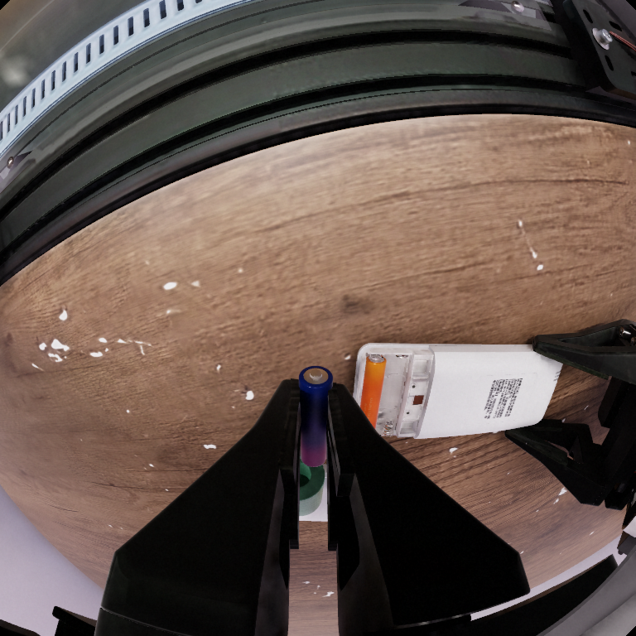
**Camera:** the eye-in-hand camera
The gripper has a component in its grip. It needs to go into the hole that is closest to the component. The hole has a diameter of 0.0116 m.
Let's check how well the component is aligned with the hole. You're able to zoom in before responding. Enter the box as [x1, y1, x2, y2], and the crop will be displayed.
[260, 390, 390, 520]
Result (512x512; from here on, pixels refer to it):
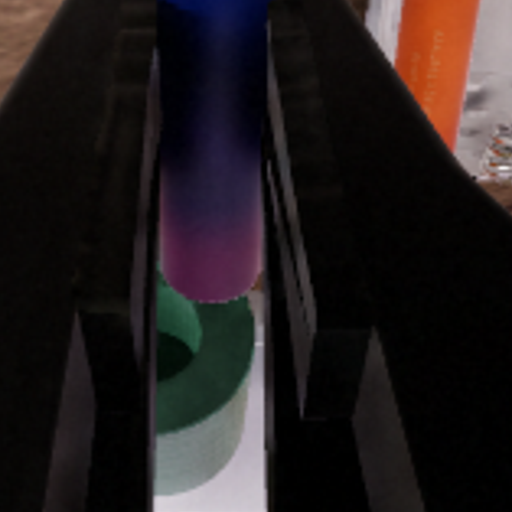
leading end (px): (210, 264)
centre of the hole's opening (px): (145, 332)
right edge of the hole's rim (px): (200, 330)
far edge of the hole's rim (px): (143, 282)
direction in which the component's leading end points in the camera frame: [-0.03, 0.86, 0.51]
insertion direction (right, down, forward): [-0.02, 0.74, 0.68]
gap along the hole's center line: 10.2 mm
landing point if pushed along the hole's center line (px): (209, 297)
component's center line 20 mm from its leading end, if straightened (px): (212, 181)
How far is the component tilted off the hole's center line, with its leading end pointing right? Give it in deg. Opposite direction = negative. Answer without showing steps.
-1
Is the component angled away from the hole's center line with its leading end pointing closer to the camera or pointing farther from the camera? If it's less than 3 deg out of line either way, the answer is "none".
closer
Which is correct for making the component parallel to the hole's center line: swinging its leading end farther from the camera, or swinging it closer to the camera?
farther
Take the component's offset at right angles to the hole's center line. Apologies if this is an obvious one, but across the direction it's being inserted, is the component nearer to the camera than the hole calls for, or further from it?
further
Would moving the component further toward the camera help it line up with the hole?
Yes
